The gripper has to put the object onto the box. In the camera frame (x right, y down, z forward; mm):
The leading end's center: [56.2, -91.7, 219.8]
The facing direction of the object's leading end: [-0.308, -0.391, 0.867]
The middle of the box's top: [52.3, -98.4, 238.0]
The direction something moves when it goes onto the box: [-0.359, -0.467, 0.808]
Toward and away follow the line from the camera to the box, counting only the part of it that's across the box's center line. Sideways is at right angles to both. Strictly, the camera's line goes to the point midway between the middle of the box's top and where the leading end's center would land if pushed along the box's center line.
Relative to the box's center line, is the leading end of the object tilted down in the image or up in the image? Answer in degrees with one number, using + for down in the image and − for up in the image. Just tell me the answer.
5
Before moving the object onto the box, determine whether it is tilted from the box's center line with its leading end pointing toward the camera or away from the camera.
Away
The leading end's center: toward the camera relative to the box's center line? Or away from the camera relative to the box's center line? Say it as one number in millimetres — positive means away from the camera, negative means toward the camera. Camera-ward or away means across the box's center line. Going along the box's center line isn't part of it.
-3.9
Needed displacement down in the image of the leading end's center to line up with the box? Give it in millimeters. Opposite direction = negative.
2.5
